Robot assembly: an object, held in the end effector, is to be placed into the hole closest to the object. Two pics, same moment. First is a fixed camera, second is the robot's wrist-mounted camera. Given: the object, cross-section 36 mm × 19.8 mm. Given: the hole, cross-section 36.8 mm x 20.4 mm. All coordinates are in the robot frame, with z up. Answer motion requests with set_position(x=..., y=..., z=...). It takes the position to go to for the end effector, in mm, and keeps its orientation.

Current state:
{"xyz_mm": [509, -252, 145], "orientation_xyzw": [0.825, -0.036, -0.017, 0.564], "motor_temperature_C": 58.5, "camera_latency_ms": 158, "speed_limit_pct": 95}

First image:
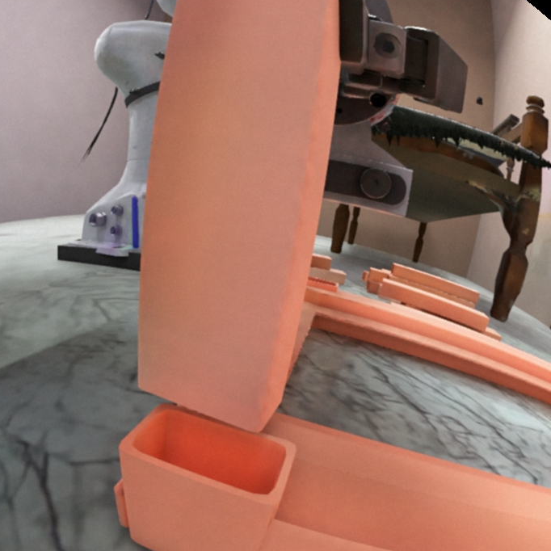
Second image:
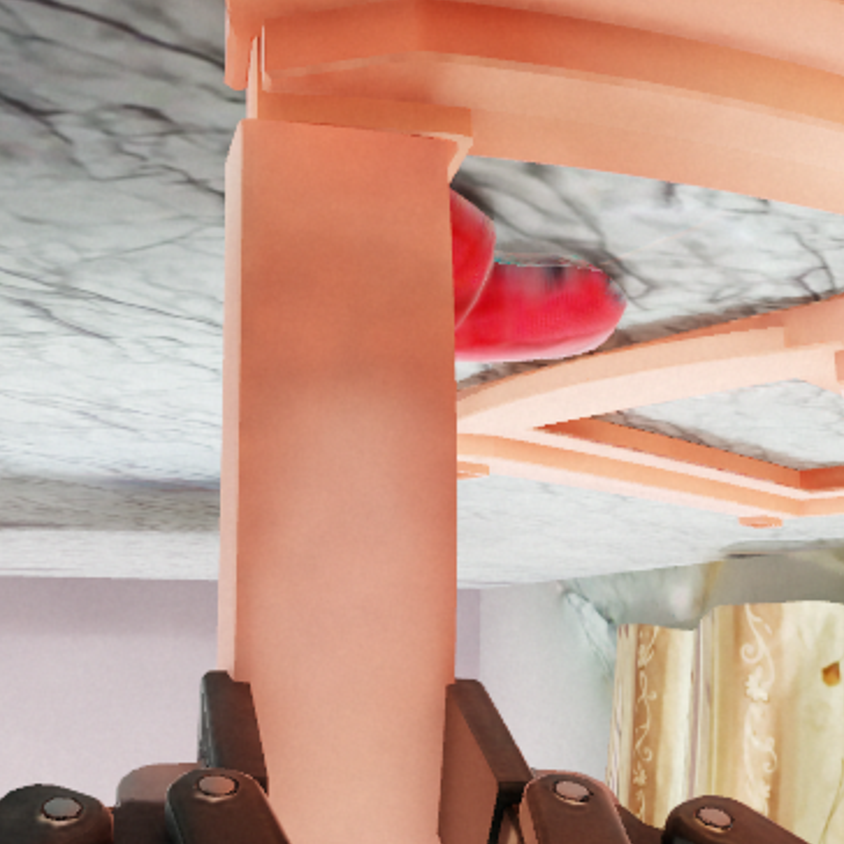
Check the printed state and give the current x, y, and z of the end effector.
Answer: [509, -252, 145]
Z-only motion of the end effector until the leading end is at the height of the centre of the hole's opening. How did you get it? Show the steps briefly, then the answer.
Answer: Now at [509, -252, 145]
Move by [0, 0, -7]
x: 509 + 0 = 509
y: -252 + 0 = -252
z: 145 - 7 = 138
So: set_position(x=509, y=-252, z=138)
